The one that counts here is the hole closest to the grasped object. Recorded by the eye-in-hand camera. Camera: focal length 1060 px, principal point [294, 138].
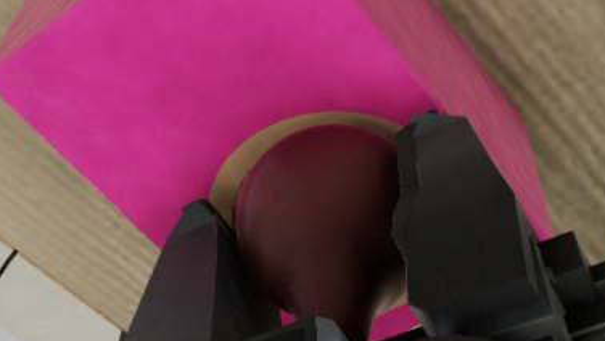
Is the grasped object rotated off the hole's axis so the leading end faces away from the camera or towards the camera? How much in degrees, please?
away, 1°

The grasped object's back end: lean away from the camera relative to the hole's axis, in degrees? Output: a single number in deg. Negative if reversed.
-1
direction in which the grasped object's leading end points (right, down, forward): [0.03, -0.53, 0.85]
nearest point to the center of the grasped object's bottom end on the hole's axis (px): [335, 232]
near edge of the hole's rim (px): [337, 133]

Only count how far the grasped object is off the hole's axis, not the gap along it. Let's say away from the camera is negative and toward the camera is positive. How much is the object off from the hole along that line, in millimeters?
+8.7 mm

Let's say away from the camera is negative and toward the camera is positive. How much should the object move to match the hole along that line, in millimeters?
-8.7 mm
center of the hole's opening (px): [336, 222]
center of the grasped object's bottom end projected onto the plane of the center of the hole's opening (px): [334, 182]
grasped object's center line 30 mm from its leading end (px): [335, 306]
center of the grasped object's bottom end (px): [334, 192]
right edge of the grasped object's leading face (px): [419, 193]
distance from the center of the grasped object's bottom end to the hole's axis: 8.7 mm
